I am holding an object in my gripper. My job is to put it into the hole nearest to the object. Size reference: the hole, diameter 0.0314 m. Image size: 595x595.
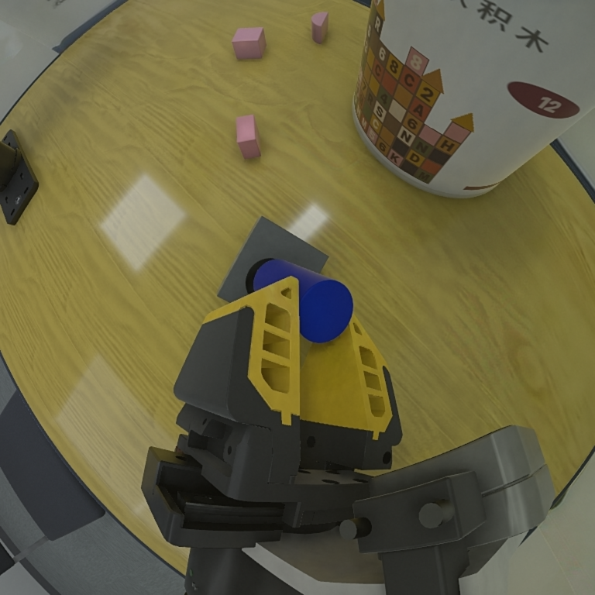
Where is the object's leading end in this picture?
(275, 282)

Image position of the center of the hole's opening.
(270, 282)

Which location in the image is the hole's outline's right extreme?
(294, 282)

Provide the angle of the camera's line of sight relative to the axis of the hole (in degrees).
11

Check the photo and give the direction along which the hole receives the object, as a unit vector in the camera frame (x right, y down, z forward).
[-0.25, -0.16, 0.95]

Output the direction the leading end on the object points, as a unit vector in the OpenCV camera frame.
[-0.44, -0.26, 0.86]

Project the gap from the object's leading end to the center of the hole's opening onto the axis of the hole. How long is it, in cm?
Can't tell exactly when looking along the axis: probably 1.10 to 3.10 cm. A side view would help.

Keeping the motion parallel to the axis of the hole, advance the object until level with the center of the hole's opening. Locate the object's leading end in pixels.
(271, 280)

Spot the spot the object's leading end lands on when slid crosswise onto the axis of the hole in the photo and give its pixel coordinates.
(273, 285)

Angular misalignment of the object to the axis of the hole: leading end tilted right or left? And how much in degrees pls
11° left

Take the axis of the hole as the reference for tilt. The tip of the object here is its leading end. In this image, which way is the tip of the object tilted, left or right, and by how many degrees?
Left, 11 degrees

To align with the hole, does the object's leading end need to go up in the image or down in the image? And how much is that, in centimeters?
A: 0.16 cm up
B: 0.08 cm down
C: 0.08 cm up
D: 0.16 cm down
D

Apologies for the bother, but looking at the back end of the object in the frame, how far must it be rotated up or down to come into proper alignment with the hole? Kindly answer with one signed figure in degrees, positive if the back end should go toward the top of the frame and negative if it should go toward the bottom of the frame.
+7°

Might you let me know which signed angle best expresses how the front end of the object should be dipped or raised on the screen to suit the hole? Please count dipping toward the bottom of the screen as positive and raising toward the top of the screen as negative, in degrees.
+7°
